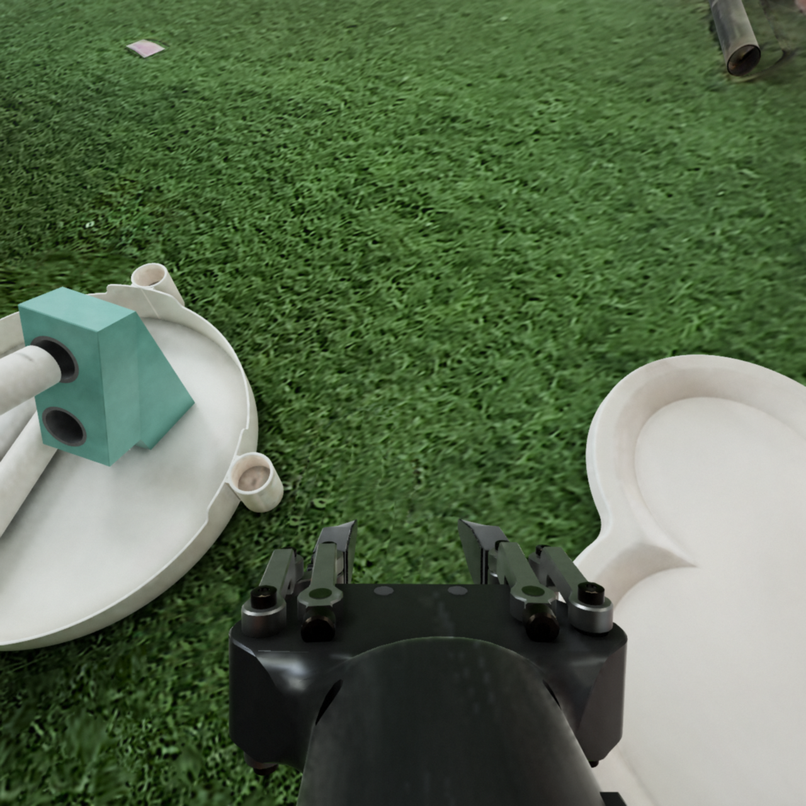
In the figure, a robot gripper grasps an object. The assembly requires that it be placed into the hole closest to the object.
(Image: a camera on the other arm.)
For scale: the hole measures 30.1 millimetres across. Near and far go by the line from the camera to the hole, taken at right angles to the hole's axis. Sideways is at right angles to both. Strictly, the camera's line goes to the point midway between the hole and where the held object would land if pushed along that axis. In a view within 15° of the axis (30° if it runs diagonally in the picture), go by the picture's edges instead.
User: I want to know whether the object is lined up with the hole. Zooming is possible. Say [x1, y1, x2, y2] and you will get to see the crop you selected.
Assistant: [10, 310, 120, 420]
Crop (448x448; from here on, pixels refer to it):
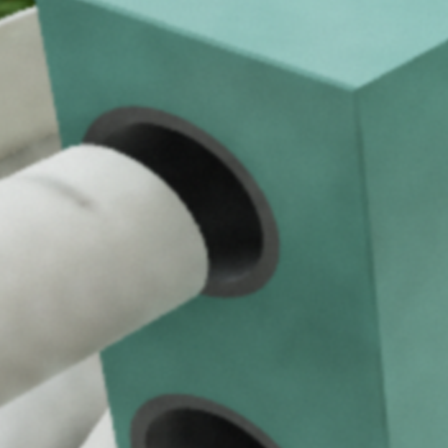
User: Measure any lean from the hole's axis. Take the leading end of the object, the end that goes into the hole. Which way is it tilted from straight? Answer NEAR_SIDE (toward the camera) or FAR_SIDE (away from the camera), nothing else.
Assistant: NEAR_SIDE
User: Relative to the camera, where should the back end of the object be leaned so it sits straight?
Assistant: Toward the camera
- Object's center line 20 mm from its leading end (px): [24, 280]
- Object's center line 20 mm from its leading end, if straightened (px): [29, 280]
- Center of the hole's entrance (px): [180, 204]
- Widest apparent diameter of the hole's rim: 198 px
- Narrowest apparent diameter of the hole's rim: 118 px
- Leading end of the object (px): [130, 224]
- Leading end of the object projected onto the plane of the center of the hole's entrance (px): [169, 203]
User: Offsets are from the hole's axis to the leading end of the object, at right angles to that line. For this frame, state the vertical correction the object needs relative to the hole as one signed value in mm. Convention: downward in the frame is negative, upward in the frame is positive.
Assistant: -1.0 mm
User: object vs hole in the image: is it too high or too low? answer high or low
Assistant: high
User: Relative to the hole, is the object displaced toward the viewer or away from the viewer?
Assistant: Away from the viewer
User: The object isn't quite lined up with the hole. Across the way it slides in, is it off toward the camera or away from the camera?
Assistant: away
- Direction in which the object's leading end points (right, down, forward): [0.24, -0.51, 0.83]
